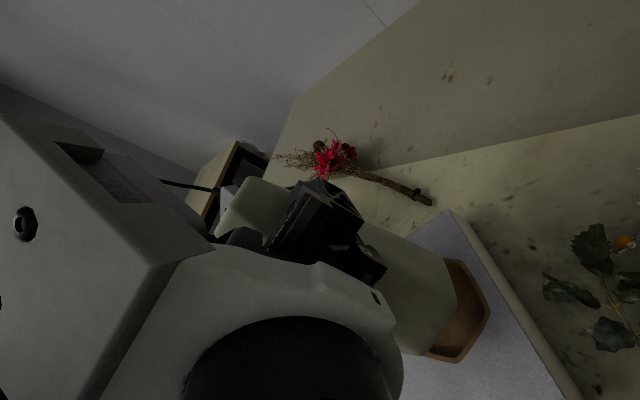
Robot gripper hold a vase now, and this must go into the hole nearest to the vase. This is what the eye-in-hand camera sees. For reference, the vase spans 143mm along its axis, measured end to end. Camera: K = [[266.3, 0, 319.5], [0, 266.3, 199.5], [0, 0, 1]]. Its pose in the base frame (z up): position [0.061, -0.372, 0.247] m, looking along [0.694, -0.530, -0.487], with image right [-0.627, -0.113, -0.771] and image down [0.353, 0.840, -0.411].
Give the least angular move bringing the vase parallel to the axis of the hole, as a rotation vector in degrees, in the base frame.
[-12, -11, 0]

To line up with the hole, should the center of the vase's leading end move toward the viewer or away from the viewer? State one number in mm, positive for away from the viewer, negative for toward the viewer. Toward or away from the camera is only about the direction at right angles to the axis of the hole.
+8.4

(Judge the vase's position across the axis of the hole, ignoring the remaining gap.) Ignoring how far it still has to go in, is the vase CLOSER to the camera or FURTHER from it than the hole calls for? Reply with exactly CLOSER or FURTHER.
CLOSER

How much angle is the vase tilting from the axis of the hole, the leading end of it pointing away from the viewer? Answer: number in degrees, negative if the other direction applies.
-15

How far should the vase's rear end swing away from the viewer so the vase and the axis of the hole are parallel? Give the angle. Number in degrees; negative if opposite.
-15

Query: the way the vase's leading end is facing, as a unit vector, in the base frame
[-0.20, 0.21, -0.96]

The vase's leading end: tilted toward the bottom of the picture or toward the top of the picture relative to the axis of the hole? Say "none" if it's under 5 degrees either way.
down

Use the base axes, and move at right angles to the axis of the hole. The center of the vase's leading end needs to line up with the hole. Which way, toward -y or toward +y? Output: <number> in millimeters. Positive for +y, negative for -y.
-6.5

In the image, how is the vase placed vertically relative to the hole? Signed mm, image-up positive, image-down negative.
-3.5 mm

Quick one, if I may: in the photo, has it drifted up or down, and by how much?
Down, 3.5 mm

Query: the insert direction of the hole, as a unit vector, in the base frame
[0.00, 0.00, -1.00]

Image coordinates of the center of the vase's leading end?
[414, 302]

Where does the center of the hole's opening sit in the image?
[433, 304]

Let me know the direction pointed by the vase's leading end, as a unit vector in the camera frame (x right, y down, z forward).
[0.84, 0.50, 0.22]

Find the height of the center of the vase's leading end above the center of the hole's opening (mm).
35.9 mm

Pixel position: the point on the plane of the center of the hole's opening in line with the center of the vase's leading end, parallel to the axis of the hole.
[441, 312]

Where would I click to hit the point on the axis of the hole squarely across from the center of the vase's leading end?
[406, 293]

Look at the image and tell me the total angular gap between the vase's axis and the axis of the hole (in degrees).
17 degrees
